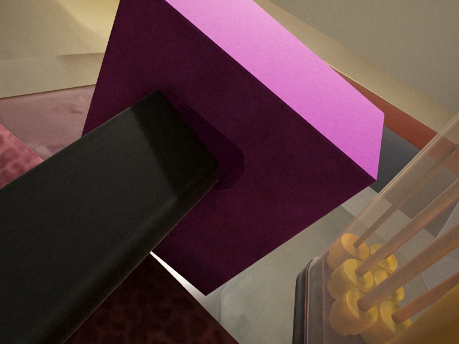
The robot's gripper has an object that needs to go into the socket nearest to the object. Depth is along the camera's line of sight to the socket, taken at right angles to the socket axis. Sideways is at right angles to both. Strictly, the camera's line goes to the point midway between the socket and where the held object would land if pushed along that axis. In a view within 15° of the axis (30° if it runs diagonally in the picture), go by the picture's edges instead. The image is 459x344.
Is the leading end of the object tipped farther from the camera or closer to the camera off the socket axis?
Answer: closer
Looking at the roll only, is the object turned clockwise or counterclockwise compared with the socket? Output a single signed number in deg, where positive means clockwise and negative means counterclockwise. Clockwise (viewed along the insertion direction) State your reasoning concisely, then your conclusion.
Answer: Across its leading end, its midline runs from (147, 101) to (213, 182)
Matched to the socket, that would run from (143, 108) to (219, 178)
So it's rolled about 15° clockwise
=> 15
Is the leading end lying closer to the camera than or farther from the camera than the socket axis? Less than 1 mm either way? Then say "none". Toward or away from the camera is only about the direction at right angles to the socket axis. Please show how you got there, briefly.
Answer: Leading end at (181, 143), socket at (199, 146)
Gap along the axis ≈ 3.9 mm
Pushed straight in, it lands at (186, 138)
Its miss has a component of 3.6 px farther from the camera
Scale that way ≈ 1.87 px/mm
Offset = 3.6 / 1.87 = 1.9 mm
=> farther
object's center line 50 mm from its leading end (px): (72, 234)
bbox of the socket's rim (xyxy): [153, 90, 244, 189]
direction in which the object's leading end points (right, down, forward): [0.56, -0.59, 0.58]
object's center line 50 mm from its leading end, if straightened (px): (83, 227)
